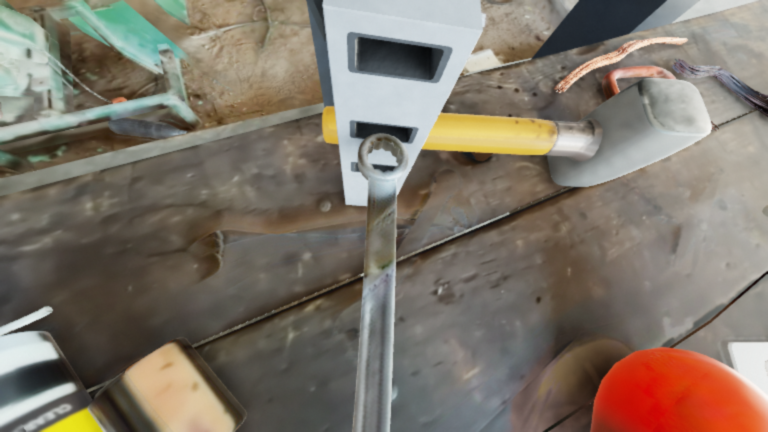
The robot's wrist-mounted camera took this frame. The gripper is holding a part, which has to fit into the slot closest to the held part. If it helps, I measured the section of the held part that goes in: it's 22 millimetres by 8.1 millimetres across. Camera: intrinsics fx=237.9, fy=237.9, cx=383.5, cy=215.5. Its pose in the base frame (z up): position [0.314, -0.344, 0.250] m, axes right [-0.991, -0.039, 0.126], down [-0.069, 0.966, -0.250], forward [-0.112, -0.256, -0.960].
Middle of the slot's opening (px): (383, 132)
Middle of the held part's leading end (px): (383, 137)
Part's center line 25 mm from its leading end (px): (380, 189)
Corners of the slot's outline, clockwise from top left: (355, 122), (413, 128), (408, 142), (354, 136)
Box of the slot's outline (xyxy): [354, 122, 413, 142]
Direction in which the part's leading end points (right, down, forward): [0.05, -0.96, 0.28]
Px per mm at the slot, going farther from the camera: 1.4
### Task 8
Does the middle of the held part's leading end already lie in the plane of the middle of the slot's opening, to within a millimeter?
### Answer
Yes
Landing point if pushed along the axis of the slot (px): (383, 137)
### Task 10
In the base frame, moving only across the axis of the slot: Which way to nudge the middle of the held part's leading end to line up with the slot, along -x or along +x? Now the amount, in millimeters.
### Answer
0 mm
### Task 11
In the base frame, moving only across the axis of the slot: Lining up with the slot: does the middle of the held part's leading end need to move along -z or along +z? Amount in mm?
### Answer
3 mm +z
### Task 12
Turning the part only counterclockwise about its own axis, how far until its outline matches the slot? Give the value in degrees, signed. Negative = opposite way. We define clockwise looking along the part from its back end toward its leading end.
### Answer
1
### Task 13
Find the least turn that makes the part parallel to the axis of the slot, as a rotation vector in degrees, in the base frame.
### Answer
[-1, 0, 1]
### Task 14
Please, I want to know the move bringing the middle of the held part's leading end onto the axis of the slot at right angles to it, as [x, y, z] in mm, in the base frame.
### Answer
[0.4, 0.0, 3.5]
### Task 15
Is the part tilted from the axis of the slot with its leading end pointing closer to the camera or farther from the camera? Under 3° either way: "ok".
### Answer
ok
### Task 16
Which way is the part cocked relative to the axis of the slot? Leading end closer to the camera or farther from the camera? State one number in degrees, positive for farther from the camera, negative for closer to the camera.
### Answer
1
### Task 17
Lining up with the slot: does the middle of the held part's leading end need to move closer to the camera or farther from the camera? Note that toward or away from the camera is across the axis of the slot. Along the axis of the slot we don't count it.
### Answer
Closer
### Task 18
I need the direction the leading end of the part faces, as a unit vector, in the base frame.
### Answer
[-0.01, -1.00, -0.02]
